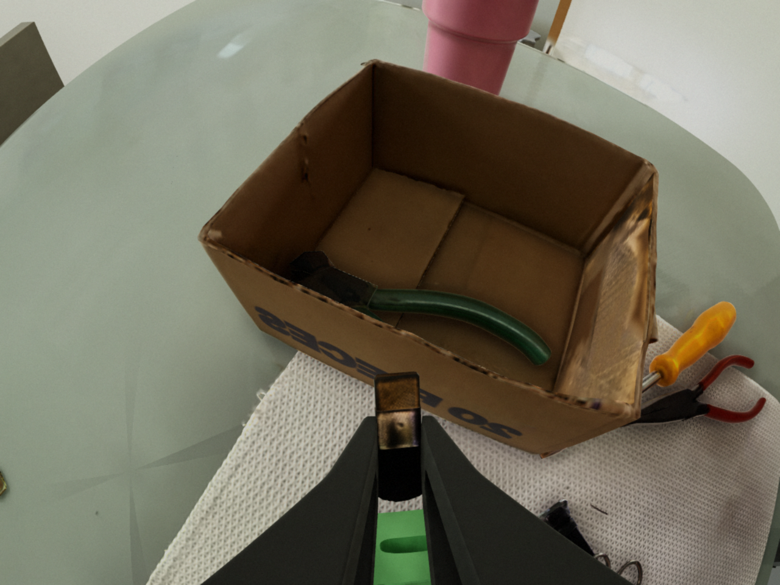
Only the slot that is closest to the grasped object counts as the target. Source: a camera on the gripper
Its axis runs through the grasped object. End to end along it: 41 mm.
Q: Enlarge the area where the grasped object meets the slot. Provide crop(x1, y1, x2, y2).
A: crop(230, 235, 580, 585)
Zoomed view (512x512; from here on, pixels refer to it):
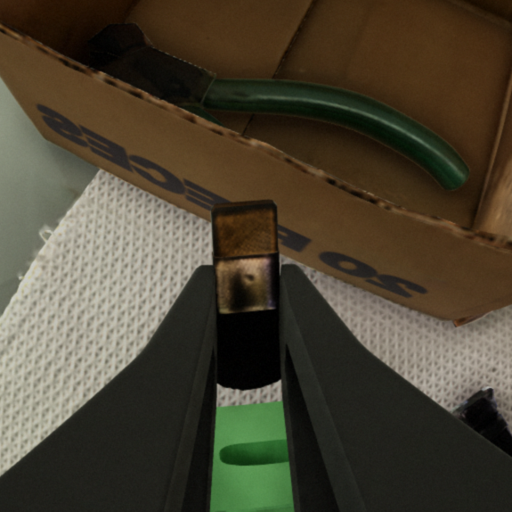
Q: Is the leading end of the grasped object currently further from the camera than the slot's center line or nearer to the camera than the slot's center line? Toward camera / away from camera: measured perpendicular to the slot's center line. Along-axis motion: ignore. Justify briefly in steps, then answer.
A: Leading end at (251, 384), slot at (267, 452)
Gap along the axis ≈ 25.8 mm
Pushed straight in, it lands at (251, 468)
Its miss has a component of 16.0 px nearer to the camera
Scale that way ≈ 2.85 px/mm
Offset = 16.0 / 2.85 = 5.6 mm
So: Nearer
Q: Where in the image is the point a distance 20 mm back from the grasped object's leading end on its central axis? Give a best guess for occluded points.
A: (247, 304)
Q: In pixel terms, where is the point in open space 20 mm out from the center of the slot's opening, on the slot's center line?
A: (268, 390)
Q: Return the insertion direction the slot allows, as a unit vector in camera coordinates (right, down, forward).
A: [0.02, 0.99, 0.13]
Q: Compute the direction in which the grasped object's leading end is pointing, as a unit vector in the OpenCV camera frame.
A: [0.04, 0.99, 0.14]
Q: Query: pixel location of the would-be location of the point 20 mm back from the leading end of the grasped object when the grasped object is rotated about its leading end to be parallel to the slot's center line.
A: (250, 303)
